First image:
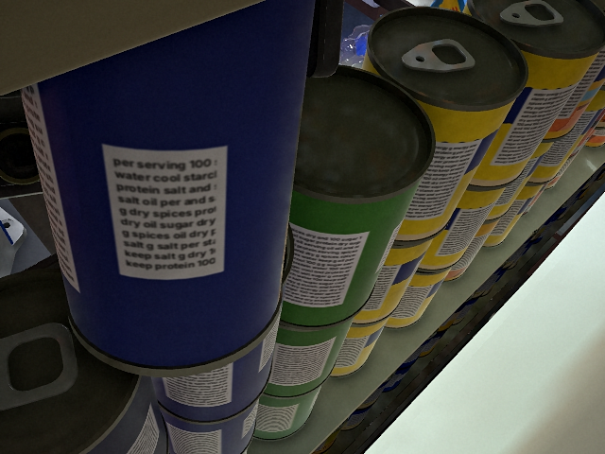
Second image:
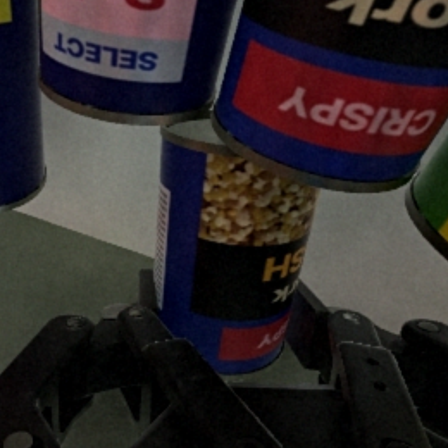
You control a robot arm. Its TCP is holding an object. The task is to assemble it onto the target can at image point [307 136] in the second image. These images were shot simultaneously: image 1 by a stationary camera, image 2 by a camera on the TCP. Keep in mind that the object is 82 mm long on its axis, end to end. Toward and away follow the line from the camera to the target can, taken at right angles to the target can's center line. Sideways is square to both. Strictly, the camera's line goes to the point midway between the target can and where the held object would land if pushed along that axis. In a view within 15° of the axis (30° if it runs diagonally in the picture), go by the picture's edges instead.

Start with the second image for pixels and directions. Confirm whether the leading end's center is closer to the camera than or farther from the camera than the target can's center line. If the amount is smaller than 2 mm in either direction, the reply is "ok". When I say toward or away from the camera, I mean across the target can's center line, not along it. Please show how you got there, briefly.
The second image: leading end at (244, 125), target can at (307, 136)
The first image: leading end at (179, 290), target can at (204, 241)
Let g be the gap along the axis, d the offset away from the second image's camera, and s the offset to the right in the second image
s ≈ -17.7 mm
In the second image it looks 2.1 mm out along the axis: 0.92 g - 0.38 d - 0.03 s = 2.1
In the first image it looks -6.6 mm across the axis (right is positive): 0.62 d + 0.79 s = -6.6
Solving: g = 6.6 mm, d = 11.9 mm
Answer: farther
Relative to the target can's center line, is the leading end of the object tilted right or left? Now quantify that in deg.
9° left
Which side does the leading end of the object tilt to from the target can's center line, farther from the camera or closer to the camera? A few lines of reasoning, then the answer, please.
Leading end at (244, 125)
50 mm back along its center line: (224, 262)
If it were straight, that would be at (209, 243)
The difference has a component of 15.6 px closer to the camera
At about 1.7 px/mm, that's 15.6 / 1.7 = 9.2 mm
Its tail end leans asin(9.2 / 50) = 11° that way, so its leading end points farther from the camera
Answer: farther
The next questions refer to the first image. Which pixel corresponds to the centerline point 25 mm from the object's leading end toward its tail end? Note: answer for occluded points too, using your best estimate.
(175, 212)
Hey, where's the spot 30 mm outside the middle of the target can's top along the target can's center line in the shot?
(202, 169)
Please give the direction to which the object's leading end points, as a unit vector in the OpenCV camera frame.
[-0.11, 0.78, 0.61]
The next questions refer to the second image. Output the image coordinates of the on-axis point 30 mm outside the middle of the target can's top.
(271, 222)
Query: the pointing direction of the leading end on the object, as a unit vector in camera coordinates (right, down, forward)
[0.02, -0.89, -0.45]
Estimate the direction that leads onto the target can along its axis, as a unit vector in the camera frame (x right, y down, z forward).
[0.09, -0.76, -0.65]
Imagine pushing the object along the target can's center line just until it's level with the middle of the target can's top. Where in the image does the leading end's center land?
(250, 105)
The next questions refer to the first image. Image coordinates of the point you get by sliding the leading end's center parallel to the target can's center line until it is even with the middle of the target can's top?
(180, 303)
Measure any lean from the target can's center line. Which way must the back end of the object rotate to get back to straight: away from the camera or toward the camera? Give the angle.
Toward the camera, 14°
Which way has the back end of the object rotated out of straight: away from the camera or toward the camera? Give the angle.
Away from the camera, 14°
